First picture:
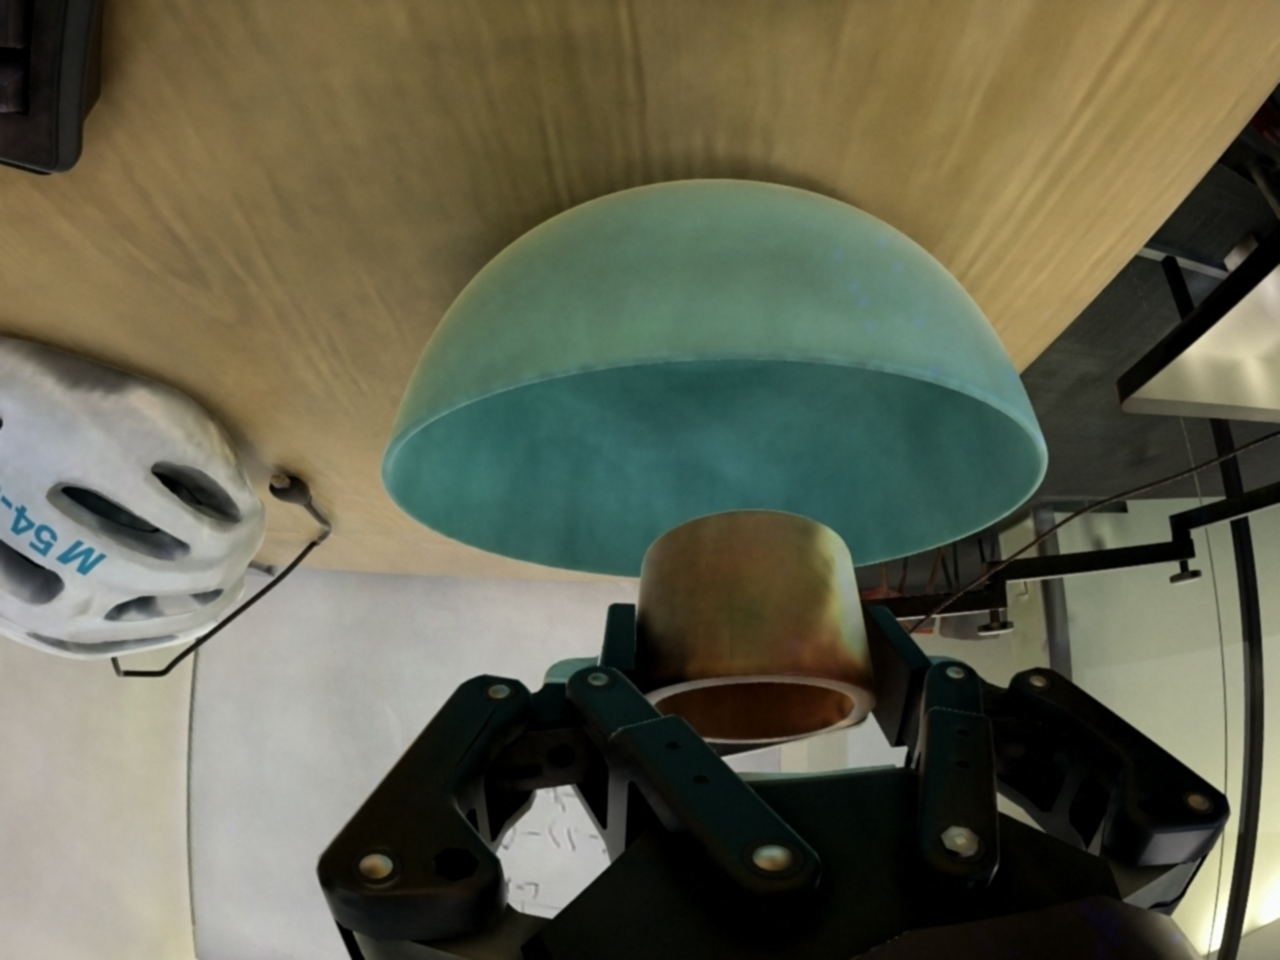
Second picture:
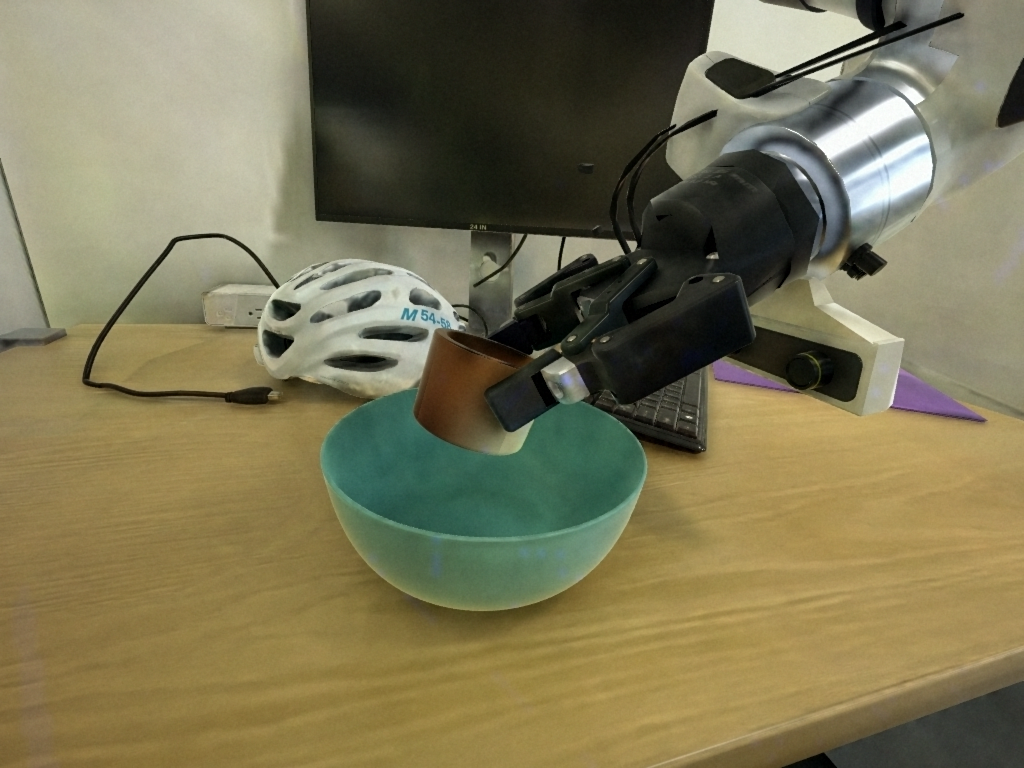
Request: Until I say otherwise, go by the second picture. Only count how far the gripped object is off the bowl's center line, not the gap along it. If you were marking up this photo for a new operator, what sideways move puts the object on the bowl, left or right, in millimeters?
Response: Right, 11.0 mm

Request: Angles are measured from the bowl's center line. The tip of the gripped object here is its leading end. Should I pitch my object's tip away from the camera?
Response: Yes.

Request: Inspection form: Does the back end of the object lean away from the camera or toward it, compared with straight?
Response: The back end leans 6° away from the camera.

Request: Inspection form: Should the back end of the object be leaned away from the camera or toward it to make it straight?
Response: The back end should be leaned 6° toward the camera.

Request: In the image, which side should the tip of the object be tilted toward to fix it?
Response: Right

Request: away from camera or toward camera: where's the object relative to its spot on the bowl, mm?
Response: toward camera, 12.4 mm
